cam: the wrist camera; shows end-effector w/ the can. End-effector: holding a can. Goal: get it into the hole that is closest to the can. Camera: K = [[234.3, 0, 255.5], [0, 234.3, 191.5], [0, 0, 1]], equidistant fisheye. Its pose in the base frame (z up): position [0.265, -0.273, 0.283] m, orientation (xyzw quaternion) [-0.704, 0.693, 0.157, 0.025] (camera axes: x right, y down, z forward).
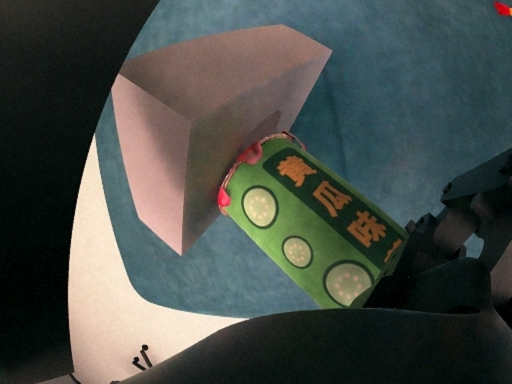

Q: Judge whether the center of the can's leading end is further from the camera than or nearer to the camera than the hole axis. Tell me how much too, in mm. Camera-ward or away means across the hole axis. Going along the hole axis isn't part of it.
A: Can't tell exactly from this view: probably between 3 mm nearer and 11 mm further. I'd look again from closer, or from another side.

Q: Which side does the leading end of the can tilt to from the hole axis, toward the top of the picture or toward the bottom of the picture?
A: up

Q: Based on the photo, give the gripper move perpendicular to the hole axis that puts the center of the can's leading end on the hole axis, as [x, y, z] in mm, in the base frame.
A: [6.2, -4.3, 1.0]

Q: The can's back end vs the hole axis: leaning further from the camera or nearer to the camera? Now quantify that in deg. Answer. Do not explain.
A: 20° nearer

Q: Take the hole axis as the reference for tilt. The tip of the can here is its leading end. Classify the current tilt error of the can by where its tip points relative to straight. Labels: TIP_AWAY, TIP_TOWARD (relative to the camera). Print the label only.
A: TIP_AWAY

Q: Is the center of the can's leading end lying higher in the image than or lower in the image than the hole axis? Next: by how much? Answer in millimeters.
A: 7 mm lower

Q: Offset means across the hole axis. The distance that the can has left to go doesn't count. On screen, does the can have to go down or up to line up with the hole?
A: Up

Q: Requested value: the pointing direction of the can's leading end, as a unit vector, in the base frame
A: [0.52, 0.78, -0.35]

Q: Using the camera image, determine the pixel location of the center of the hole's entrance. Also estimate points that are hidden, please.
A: (250, 155)

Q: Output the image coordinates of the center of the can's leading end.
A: (259, 176)

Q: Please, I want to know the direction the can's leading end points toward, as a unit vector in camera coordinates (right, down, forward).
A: [-0.66, -0.61, 0.43]

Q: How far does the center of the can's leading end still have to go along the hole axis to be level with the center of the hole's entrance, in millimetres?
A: 13 mm

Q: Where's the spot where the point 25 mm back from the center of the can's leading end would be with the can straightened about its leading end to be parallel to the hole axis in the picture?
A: (290, 198)

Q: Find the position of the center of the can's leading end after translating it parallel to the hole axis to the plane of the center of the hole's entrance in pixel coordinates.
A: (244, 164)

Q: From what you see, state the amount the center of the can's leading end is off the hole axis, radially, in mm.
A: 8
